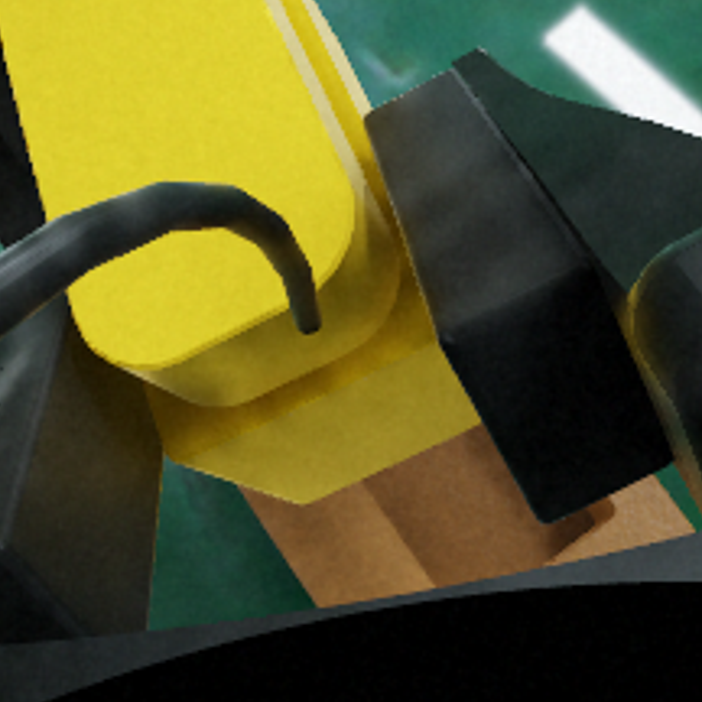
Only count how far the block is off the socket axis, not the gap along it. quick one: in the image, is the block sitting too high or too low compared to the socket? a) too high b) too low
a
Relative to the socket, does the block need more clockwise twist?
No.
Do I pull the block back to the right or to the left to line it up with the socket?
right
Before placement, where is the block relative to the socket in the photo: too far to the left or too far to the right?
It's too far to the left.
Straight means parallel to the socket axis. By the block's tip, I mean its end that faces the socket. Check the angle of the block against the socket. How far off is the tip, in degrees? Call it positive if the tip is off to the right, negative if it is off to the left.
+13°
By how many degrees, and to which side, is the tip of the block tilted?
13° to the right
